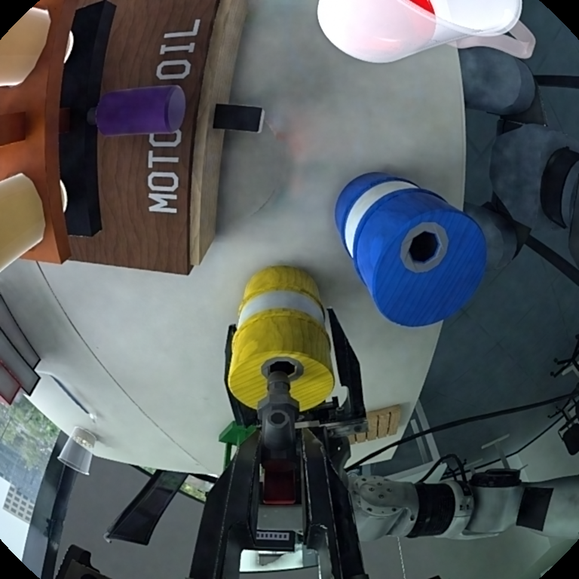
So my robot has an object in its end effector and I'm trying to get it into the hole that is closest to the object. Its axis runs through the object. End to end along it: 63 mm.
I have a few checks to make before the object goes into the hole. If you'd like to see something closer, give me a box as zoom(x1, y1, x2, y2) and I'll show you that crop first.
zoom(220, 330, 350, 460)
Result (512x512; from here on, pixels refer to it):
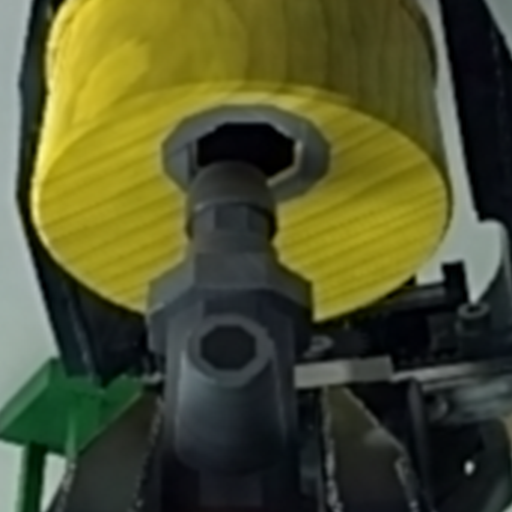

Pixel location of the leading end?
(231, 184)

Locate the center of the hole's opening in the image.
(245, 158)

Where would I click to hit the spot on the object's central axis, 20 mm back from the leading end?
(230, 306)

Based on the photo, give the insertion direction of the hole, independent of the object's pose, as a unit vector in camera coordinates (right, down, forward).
[-0.03, -0.55, 0.83]

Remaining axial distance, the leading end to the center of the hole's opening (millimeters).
1.8 mm

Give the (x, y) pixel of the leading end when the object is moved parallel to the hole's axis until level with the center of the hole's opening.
(231, 173)

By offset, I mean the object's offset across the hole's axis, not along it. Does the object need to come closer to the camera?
Yes.

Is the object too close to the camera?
No.

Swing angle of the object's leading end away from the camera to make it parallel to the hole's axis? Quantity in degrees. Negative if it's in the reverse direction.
-5

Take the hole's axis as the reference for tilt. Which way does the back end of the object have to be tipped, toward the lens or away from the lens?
Away from the lens

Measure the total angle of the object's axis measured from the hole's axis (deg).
5
